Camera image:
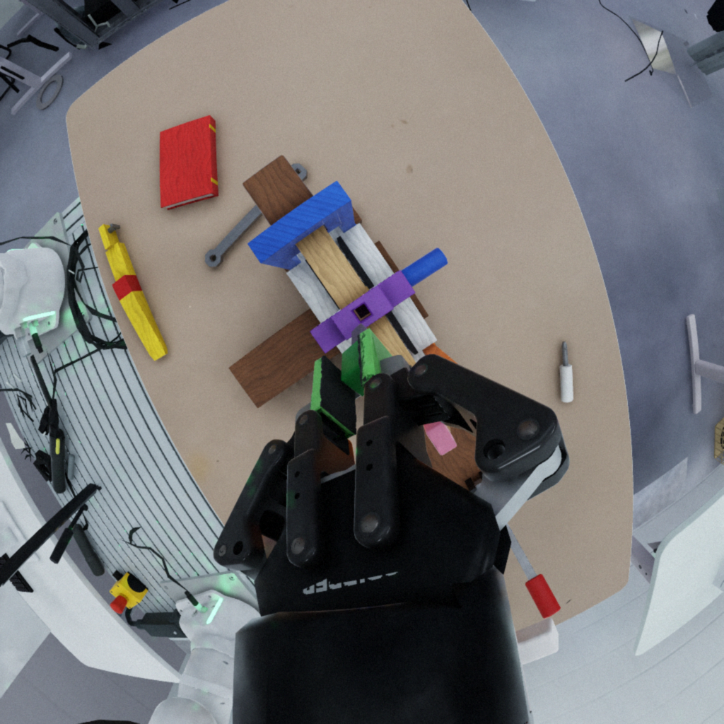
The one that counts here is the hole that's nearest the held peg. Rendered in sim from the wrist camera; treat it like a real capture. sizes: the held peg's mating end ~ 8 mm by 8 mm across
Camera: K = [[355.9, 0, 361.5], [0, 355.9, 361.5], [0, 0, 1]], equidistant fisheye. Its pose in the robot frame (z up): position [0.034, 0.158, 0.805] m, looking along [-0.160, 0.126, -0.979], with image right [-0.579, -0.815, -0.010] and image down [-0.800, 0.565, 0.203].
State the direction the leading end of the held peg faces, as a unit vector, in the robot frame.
[0.33, -0.20, -0.92]
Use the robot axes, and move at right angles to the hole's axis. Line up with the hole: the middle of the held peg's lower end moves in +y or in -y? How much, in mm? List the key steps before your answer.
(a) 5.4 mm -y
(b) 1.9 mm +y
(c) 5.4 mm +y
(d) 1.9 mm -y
Move right ≈ 0.7 mm, along [-0.58, -0.82, 0.00]
Move down in the image ≈ -8.3 mm, along [-0.82, 0.58, 0.00]
y: 0.7 × -0.82 + -8.3 × 0.58 = -5.4 mm
Answer: a
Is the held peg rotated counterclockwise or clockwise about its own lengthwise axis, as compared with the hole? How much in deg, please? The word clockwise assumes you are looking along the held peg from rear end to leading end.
counterclockwise, 11°
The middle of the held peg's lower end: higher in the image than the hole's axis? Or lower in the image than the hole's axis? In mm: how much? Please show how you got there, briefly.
Leading end at (360, 328), hole at (362, 312)
Gap along the axis ≈ 11.7 mm
Pushed straight in, it lands at (361, 326)
Its miss has a component of 13.1 px down in the image
Scale that way ≈ 1.59 px/mm
Offset = 13.1 / 1.59 = 8.2 mm
Answer: lower, 8.2 mm
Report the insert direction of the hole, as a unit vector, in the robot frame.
[0.00, 0.00, -1.00]
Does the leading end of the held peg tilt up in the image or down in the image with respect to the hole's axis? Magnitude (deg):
Hard to tell from this view: somewhere between 47° up and 13° up. A closer look or another angle would help.
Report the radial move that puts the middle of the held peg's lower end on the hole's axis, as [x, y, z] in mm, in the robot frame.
[6.4, -5.4, 0.0]
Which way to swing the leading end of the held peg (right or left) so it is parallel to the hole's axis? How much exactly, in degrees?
Can't tell exactly from this view: probably between 21° left and 13° right. I'd look again from closer, or from another side.
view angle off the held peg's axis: 29°
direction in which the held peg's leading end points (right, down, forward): [-0.02, -0.56, 0.83]
